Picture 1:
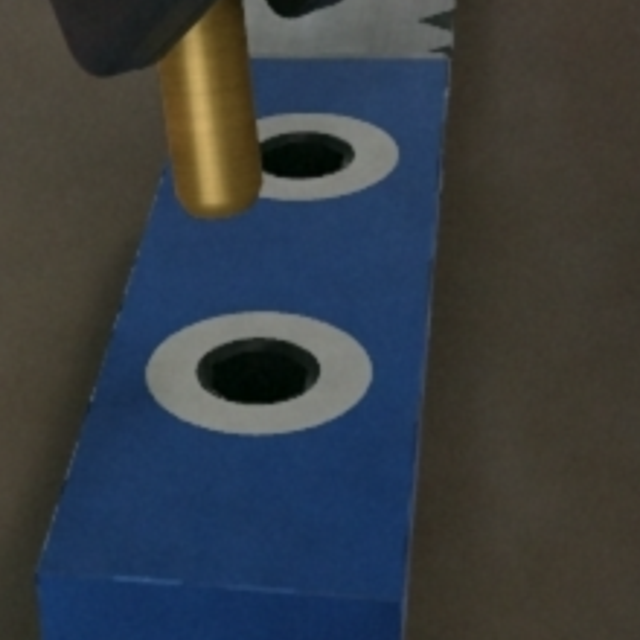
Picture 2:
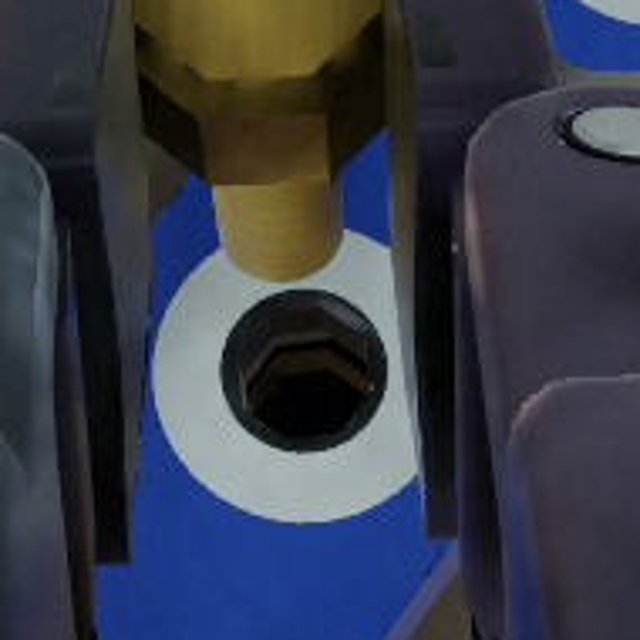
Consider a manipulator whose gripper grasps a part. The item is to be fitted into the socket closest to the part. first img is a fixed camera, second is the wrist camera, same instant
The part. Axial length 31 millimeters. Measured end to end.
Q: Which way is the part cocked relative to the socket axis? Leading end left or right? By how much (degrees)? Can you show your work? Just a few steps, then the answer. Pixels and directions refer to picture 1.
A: Leading end at x=221, y=208
10 mm back along its center line: x=208, y=102
If it were straight, that would be at x=220, y=108
The difference has a component of 12.3 px left
At about 11.37 px/mm, that's 12.3 / 11.37 = 1.1 mm
Its top leans asin(1.1 / 10) = 6° that way, so its leading end points right
=> Right, 6 deg
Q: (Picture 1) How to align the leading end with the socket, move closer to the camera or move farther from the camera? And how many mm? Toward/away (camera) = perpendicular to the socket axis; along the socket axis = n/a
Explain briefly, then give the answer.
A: Picture 1: leading end at x=221, y=208, socket at x=256, y=370
Picture 2: leading end at x=282, y=240, socket at x=302, y=369
Let g be the gap along the axis, d the offset away from picture 1's camera, and s the offset to the right in picture 1
s ≈ -3.2 mm
In picture 1 it looks 14.9 mm out along the axis: 0.83 g + 0.55 d + 0.01 s = 14.9
In picture 2 it looks 0.1 mm across the axis (right is positive): 0.63 d + 0.78 s = 0.1
Solving: g = 15.3 mm, d = 4.1 mm
=> Closer, 4.1 mm
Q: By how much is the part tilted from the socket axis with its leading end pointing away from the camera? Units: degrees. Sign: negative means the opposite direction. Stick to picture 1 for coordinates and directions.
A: -11
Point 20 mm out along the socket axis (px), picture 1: x=257, y=181
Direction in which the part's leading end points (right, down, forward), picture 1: [0.19, 0.89, 0.42]
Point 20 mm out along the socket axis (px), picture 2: x=291, y=300
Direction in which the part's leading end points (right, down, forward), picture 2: [0.10, 0.52, 0.85]
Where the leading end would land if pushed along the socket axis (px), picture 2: x=292, y=297
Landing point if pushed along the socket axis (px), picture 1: x=223, y=348
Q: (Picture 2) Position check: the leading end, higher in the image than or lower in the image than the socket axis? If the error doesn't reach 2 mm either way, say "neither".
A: Higher
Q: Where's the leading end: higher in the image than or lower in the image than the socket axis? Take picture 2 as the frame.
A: Higher
